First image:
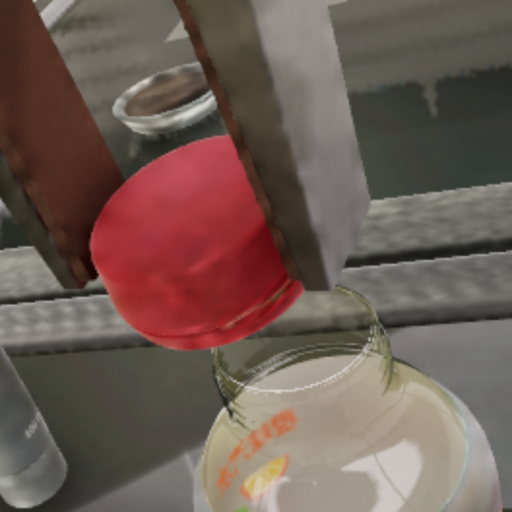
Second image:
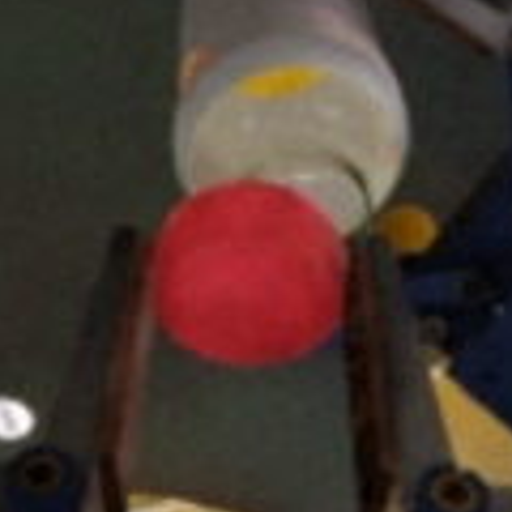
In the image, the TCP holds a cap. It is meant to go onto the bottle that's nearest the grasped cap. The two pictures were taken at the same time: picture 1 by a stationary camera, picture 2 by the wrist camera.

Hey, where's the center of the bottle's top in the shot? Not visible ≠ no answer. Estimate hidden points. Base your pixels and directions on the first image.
(292, 335)
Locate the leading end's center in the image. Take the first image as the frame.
(224, 273)
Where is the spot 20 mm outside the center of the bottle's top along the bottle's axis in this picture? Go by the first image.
(263, 242)
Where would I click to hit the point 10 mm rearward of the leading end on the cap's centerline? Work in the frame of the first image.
(202, 234)
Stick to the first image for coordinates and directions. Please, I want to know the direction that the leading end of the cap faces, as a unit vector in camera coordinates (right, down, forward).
[0.43, 0.69, 0.58]
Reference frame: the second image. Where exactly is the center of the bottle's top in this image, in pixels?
(303, 231)
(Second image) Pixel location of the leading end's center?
(250, 245)
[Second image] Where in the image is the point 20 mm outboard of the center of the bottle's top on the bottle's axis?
(311, 288)
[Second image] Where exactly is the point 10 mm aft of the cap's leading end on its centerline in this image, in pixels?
(249, 280)
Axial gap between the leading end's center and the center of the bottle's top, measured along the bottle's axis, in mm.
10.2 mm
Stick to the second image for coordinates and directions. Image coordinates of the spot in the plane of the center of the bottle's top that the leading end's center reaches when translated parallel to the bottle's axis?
(248, 217)
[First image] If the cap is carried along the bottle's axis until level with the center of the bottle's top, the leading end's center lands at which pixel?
(239, 317)
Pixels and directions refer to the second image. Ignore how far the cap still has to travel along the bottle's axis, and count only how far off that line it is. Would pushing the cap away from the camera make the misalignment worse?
No
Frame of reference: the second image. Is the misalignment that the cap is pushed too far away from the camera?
No
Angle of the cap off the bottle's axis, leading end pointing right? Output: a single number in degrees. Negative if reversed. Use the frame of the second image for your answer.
4
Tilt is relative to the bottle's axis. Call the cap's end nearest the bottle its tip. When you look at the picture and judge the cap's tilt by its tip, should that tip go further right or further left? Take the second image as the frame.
The tip should go further left.
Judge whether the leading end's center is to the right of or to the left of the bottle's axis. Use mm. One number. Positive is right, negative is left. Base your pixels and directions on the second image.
-11.5
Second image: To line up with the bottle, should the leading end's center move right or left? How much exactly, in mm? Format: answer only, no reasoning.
11.5 mm right
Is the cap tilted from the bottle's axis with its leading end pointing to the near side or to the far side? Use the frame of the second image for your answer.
Near side
